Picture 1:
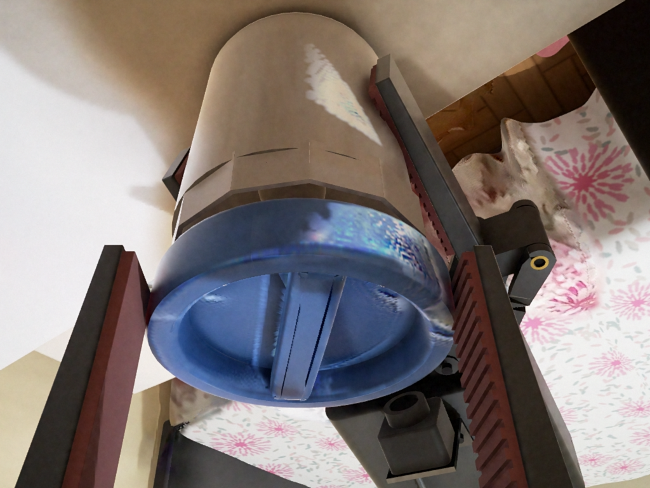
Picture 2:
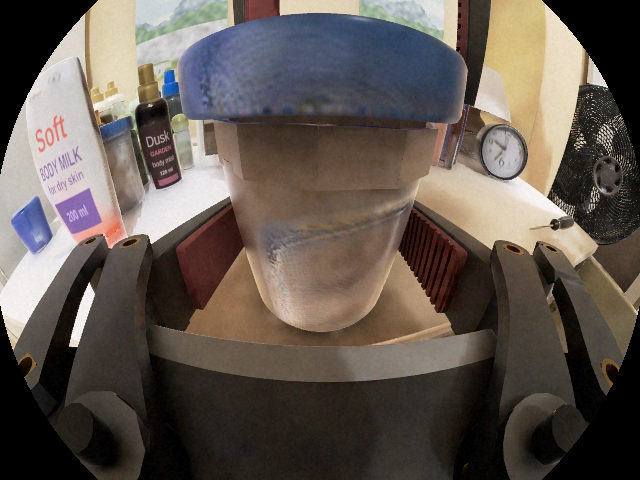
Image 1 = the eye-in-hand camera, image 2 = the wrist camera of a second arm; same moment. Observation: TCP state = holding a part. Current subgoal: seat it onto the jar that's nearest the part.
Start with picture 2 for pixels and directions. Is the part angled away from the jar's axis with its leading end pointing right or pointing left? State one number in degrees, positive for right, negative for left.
1
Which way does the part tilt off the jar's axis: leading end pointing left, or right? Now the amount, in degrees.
Right, 1 deg
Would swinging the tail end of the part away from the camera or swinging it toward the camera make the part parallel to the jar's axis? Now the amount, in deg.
Away, 1 deg
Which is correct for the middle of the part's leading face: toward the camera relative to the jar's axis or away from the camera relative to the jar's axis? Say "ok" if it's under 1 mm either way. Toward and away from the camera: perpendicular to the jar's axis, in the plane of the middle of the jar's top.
Toward
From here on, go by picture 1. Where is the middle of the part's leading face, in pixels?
(303, 296)
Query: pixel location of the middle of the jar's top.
(299, 274)
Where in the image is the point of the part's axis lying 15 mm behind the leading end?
(303, 340)
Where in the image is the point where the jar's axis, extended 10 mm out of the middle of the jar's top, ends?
(299, 302)
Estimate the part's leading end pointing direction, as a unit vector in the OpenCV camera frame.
[-0.02, -0.78, 0.63]
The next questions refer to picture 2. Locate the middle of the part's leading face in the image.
(322, 97)
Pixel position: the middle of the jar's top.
(326, 107)
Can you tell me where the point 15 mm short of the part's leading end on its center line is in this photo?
(322, 55)
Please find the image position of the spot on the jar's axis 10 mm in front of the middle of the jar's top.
(327, 81)
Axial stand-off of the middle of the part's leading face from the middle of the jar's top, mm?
3.9 mm
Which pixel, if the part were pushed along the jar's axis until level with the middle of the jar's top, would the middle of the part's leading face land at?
(321, 108)
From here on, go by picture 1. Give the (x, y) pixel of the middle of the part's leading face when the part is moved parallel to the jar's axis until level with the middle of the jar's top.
(303, 285)
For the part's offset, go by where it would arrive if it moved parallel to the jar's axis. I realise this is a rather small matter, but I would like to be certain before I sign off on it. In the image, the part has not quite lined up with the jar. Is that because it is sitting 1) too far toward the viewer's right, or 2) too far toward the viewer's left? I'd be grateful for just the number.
1
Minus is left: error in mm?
1.2 mm
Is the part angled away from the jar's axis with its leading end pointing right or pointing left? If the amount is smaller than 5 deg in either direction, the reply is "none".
none
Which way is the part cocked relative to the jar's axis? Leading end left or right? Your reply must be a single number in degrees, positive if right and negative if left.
0
